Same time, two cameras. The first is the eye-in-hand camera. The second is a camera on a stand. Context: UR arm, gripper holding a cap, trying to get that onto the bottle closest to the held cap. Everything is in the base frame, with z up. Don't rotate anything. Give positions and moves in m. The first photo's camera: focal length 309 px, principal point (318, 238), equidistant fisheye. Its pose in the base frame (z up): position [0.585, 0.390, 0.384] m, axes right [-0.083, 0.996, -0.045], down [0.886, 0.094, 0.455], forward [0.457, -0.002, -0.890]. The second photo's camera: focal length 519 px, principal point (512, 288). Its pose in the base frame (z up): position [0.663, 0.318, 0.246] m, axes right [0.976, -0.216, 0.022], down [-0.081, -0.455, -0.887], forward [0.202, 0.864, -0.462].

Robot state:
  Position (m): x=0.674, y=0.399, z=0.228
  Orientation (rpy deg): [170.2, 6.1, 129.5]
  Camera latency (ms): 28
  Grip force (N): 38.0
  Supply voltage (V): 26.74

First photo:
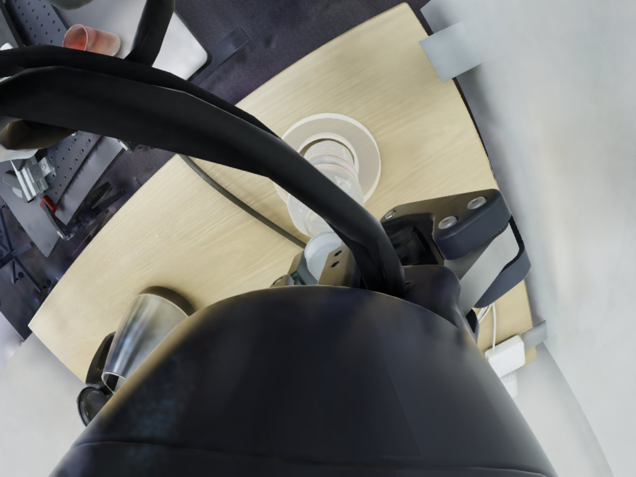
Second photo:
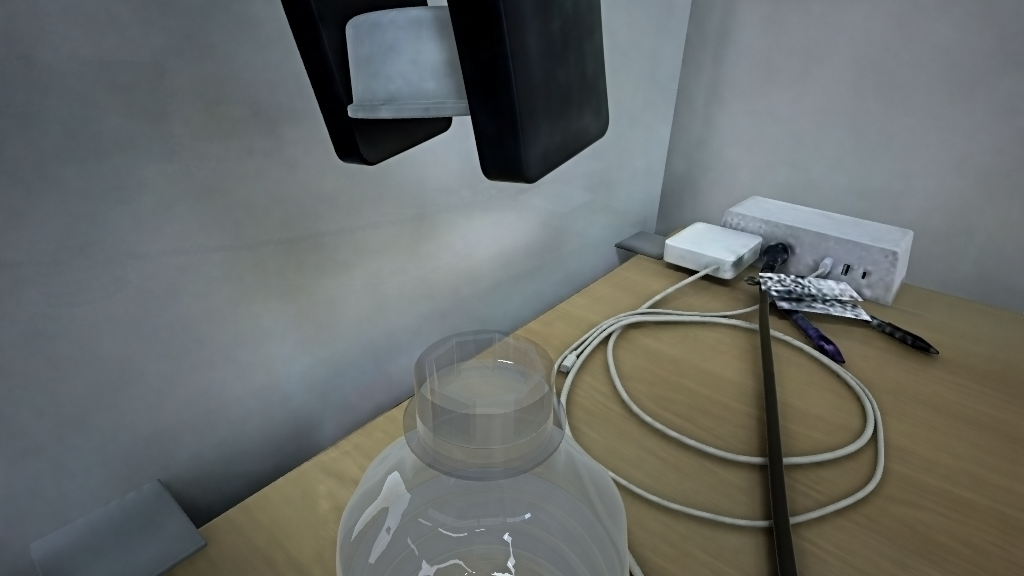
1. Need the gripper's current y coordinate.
0.399 m
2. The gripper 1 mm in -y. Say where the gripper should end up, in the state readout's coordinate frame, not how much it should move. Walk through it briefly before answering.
Now at x=0.674, y=0.399, z=0.228
Move by x=0.000, y=-0.001, z=0.000
x: 0.674 + 0.000 = 0.674
y: 0.399 - 0.001 = 0.398
z: 0.228 + 0.000 = 0.228
Answer: x=0.674, y=0.398, z=0.228
